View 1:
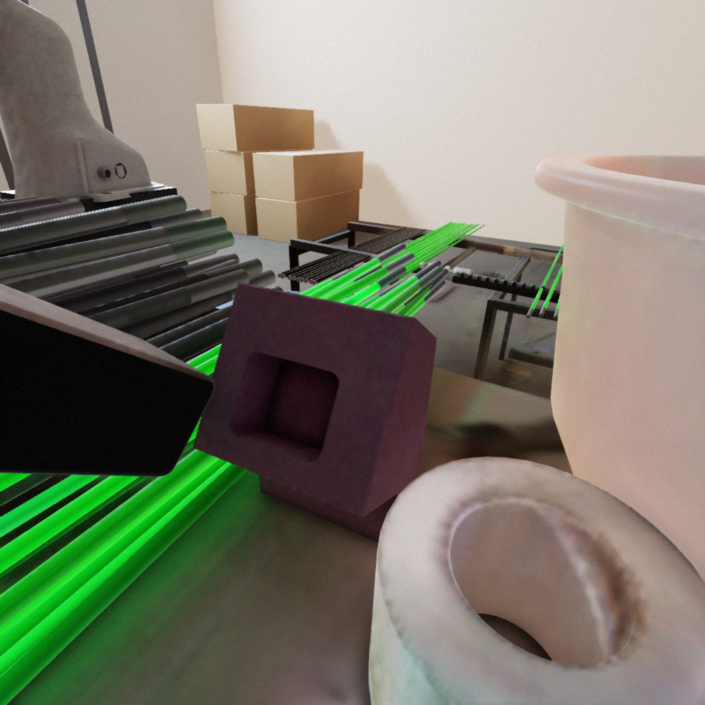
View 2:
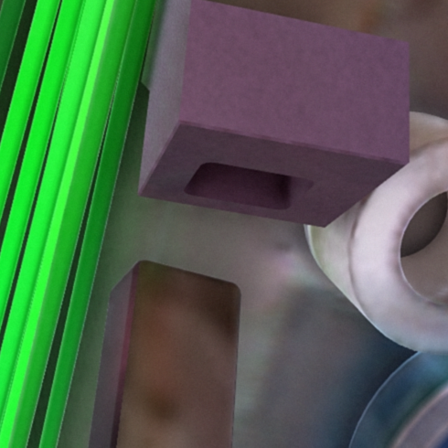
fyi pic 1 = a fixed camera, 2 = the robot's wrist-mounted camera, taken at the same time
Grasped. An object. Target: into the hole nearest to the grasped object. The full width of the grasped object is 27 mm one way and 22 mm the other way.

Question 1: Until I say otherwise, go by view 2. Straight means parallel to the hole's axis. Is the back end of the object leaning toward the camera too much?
Yes
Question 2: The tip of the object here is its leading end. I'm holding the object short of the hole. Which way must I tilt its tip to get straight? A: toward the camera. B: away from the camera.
A
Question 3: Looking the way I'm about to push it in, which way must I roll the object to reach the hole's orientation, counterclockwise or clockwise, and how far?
Counterclockwise, 8.4°.
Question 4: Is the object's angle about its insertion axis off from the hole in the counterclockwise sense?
No.
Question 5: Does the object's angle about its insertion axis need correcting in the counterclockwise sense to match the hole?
Yes.
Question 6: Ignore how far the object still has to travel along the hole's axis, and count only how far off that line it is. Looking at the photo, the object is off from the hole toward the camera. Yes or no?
No
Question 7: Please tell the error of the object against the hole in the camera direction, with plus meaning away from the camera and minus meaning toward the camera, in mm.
+1.0 mm
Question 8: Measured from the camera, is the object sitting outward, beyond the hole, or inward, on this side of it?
Outward
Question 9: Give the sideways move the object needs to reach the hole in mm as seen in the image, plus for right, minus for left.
+15.4 mm
